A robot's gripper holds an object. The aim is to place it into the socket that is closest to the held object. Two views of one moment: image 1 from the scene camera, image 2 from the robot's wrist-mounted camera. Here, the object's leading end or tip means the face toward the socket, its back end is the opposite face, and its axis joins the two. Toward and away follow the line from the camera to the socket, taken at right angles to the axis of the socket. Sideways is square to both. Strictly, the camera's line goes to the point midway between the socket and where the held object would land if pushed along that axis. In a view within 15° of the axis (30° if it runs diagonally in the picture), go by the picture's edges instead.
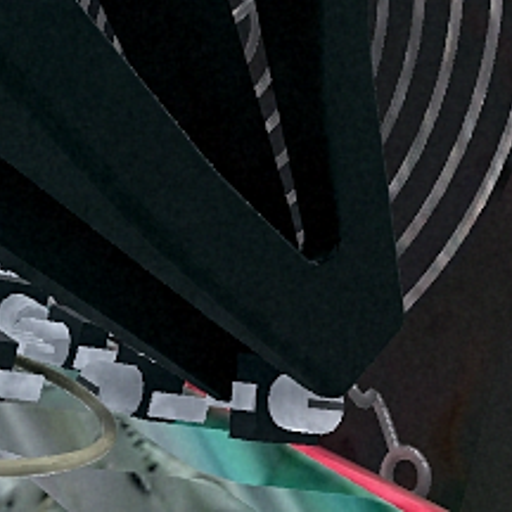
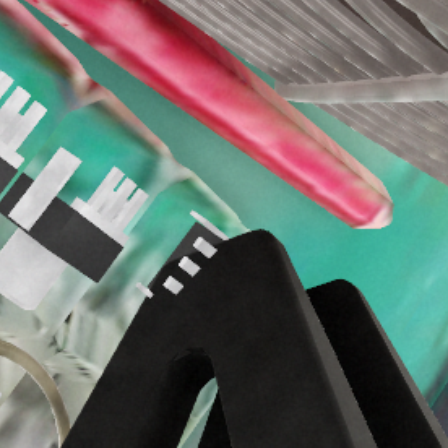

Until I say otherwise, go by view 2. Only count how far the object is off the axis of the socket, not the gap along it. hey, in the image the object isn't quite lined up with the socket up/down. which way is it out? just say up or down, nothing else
up
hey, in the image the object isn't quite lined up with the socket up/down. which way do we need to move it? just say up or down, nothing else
down
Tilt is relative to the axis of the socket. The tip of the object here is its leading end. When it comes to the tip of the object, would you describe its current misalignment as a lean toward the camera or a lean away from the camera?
Away
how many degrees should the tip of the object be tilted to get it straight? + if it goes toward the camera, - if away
+15°
